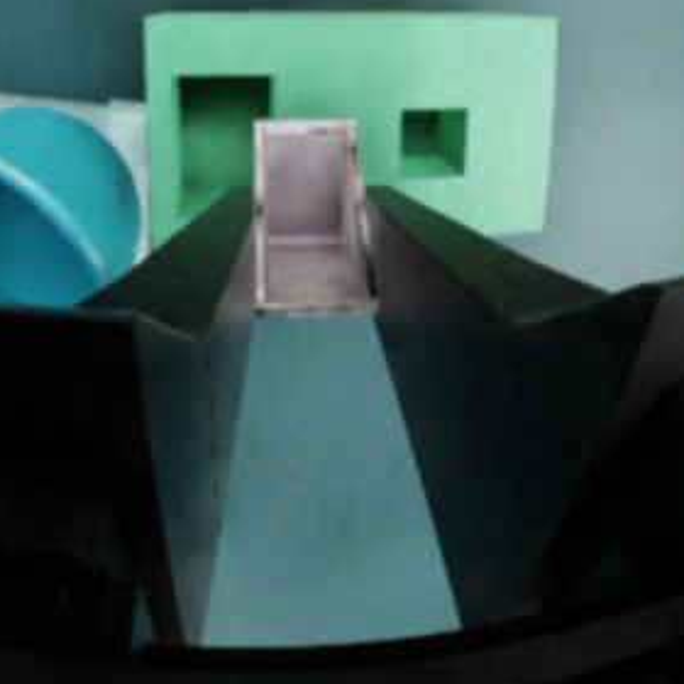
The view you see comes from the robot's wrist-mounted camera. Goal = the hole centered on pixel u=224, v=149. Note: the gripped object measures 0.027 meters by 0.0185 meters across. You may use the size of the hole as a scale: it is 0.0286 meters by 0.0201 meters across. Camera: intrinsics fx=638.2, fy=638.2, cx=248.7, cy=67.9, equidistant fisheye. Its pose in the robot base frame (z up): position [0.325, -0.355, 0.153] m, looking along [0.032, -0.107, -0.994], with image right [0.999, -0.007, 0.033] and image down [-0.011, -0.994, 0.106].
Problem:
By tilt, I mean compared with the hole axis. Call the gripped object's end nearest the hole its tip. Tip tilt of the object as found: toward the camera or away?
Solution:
As found, the tip is tilted 4.0° away from the camera.

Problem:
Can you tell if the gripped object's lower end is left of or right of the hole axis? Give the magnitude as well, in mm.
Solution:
13.1 mm right

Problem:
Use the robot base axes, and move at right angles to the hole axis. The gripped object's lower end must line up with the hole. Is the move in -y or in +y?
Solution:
+y

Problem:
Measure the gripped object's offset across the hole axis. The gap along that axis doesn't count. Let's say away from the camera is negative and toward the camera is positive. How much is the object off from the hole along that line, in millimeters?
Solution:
-9.8 mm

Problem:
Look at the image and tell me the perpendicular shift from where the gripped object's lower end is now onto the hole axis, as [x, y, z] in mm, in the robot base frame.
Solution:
[-14.8, 7.0, 0.0]

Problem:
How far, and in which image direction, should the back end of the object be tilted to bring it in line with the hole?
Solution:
1.5° to the right

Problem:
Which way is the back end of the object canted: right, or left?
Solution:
It's canted left.

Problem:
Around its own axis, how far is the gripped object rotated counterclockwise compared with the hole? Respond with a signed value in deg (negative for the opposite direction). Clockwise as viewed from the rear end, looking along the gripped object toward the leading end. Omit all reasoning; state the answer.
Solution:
0.0

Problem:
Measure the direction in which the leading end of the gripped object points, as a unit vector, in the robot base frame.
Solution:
[0.04, -0.06, -1.00]

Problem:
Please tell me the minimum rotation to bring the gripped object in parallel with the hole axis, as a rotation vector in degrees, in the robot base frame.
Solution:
[4, 2, 0]

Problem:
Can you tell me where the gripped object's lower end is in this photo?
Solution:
[303, 187]

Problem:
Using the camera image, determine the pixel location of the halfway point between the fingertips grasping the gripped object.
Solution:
[299, 215]

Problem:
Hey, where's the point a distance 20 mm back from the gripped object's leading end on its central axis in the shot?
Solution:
[312, 216]

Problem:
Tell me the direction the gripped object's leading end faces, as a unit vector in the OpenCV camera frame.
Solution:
[0.01, -0.04, 1.00]

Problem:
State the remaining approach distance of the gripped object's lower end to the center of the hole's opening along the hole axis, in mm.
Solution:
Can't tell exactly from nearly end-on: probably 1 to 14 mm. A side view would help.

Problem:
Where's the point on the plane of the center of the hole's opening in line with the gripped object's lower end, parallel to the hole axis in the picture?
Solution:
[301, 182]
